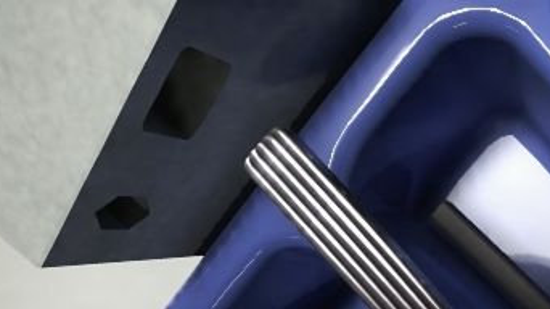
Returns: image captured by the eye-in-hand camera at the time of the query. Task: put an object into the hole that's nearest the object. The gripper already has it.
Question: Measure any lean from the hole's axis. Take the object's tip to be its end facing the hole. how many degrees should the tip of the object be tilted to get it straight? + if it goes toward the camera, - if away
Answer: -5°

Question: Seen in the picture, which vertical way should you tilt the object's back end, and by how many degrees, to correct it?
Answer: Up, 5°

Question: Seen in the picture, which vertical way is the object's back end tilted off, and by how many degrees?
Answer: Down, 5°

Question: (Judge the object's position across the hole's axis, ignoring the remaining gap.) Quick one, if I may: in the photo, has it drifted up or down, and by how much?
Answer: Up, 3.2 mm
